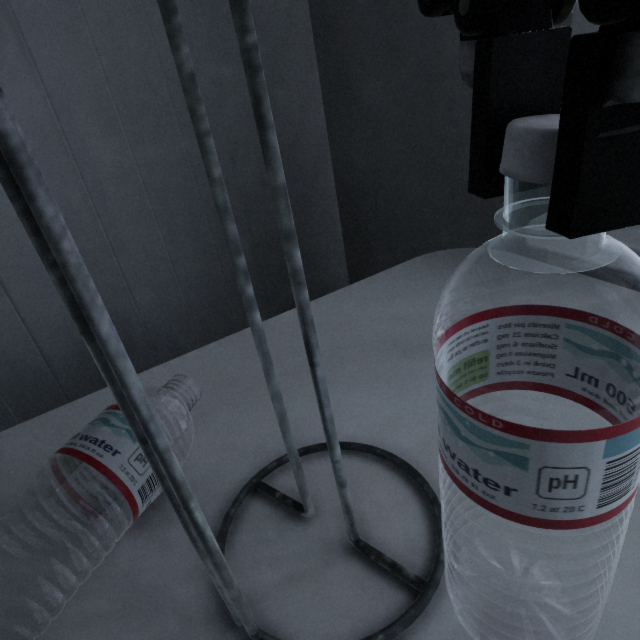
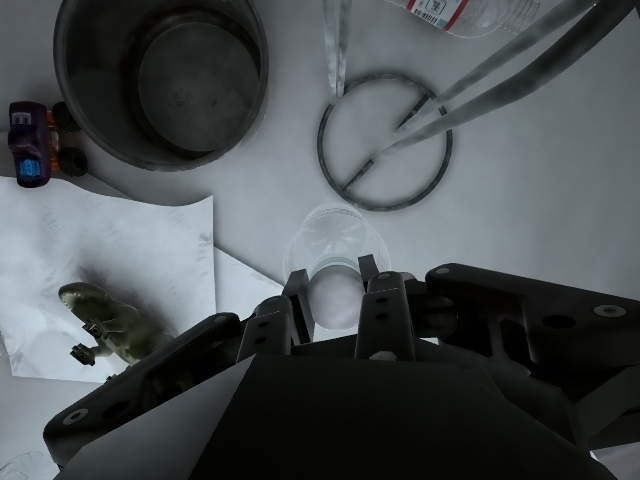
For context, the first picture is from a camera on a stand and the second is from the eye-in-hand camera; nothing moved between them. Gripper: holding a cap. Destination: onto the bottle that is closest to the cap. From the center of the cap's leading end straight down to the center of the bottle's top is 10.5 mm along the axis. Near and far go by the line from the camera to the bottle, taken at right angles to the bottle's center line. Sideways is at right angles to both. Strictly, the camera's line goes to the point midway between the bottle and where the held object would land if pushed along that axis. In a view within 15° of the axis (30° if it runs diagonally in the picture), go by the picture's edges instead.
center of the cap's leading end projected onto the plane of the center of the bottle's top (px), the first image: (555, 213)
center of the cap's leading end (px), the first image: (560, 171)
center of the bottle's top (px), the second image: (337, 285)
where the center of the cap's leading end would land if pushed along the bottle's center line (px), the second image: (336, 286)
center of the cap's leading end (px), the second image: (337, 293)
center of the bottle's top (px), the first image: (553, 213)
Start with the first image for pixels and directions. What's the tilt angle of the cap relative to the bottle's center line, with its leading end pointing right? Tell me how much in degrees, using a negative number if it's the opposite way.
-6
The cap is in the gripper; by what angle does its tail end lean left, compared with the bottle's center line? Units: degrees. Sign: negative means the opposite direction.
-6
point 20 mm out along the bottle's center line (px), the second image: (338, 299)
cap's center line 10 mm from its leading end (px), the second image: (337, 302)
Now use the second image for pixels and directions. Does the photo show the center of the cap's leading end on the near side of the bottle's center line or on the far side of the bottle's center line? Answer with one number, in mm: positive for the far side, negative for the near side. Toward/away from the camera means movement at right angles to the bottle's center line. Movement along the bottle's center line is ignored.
0.3
